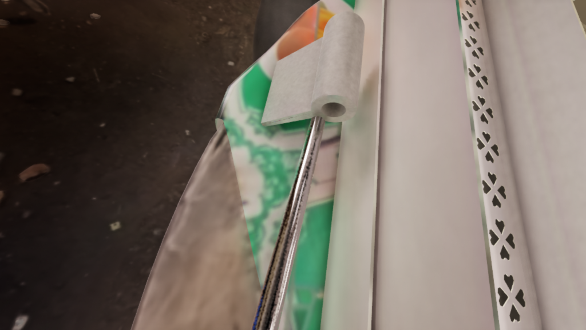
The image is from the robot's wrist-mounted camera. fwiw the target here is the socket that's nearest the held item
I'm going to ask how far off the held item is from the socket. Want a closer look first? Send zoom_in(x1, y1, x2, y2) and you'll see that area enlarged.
zoom_in(280, 70, 380, 170)
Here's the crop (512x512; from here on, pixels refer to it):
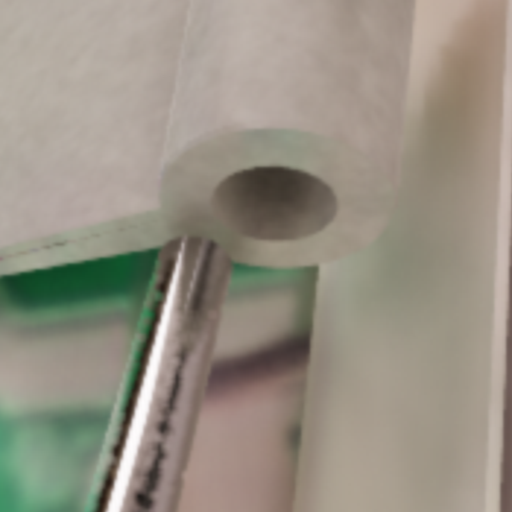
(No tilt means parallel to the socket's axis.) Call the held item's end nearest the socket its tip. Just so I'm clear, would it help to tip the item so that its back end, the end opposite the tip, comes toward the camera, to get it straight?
No
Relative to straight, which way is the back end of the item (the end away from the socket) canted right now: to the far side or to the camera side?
Camera side
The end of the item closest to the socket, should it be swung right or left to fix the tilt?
It should be swung left.
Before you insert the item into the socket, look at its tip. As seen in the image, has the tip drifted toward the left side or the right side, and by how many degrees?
The right side, 3 degrees
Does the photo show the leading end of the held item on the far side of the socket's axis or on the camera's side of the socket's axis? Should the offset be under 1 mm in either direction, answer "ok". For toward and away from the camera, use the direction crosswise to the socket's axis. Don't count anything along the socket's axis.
far side
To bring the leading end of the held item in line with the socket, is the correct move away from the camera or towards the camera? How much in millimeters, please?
8 mm towards
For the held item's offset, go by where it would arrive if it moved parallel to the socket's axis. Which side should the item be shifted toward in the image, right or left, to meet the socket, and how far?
Right, 7 mm
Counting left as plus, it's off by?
7 mm
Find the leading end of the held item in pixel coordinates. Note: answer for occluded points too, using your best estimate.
(194,264)
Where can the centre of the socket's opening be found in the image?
(273,206)
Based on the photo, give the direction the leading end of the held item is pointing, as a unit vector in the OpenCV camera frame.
[0.25, -0.83, 0.50]
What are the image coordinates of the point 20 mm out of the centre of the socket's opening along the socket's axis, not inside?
(246,406)
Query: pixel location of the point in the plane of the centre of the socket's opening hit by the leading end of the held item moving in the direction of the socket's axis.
(198,243)
